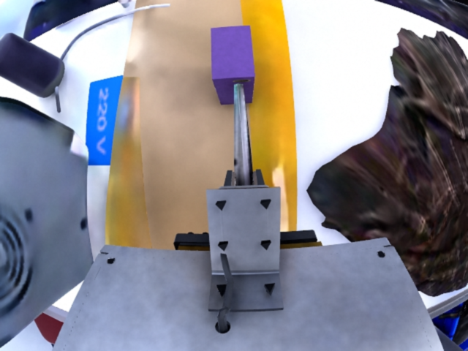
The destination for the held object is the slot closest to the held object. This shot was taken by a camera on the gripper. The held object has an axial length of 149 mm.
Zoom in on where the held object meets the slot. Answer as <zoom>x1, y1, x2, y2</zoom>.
<zoom>180, 40, 280, 140</zoom>
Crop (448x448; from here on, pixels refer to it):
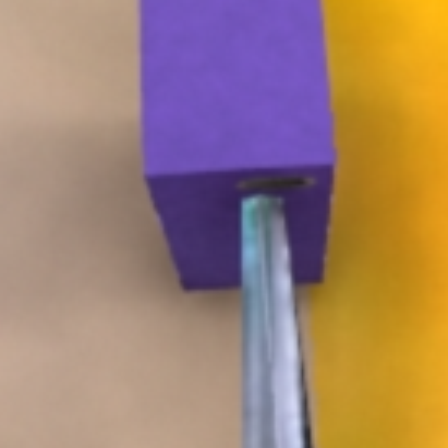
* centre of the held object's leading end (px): [262, 195]
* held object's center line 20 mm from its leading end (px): [268, 298]
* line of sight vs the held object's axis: 72°
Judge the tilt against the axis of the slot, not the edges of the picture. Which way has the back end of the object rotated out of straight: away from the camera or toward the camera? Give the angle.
Away from the camera, 5°
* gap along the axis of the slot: 2 mm
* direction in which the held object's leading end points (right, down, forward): [-0.05, -0.99, -0.09]
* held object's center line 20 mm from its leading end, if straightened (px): [268, 296]
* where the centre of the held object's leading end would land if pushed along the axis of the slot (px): [261, 184]
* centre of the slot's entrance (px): [275, 183]
